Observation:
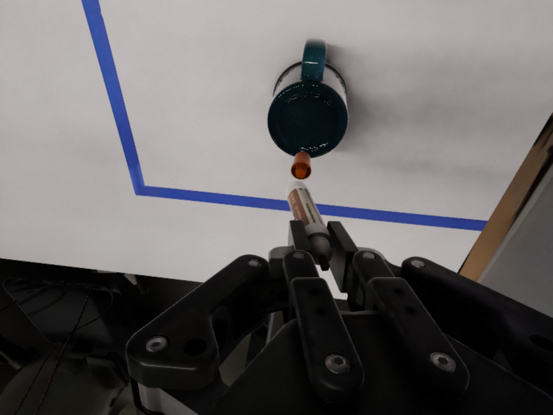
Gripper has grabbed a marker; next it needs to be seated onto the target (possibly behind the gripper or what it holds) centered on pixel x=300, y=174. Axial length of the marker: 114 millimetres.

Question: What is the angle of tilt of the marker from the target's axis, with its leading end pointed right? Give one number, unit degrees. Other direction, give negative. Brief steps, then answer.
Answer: Leading end at (296, 191)
50 mm back along its center line: (305, 215)
If it were straight, that would be at (292, 233)
The difference has a component of 11.7 px right
At about 1.52 px/mm, that's 11.7 / 1.52 = 7.7 mm
Its tail end leans asin(7.7 / 50) = 9° that way, so its leading end points left
Answer: -9
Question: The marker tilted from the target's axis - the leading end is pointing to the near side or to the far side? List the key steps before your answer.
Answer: Leading end at (296, 191)
50 mm back along its center line: (305, 215)
If it were straight, that would be at (292, 233)
The difference has a component of 16.6 px to the near side
At about 1.16 px/mm, that's 16.6 / 1.16 = 14.3 mm
Its tail end leans asin(14.3 / 50) = 17° that way, so its leading end points to the far side
Answer: far side
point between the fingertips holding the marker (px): (313, 237)
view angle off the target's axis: 31°
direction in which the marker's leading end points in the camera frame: [-0.06, -0.36, 0.93]
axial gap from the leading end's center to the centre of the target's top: 26.7 mm
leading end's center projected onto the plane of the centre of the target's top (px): (298, 174)
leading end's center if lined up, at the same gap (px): (298, 191)
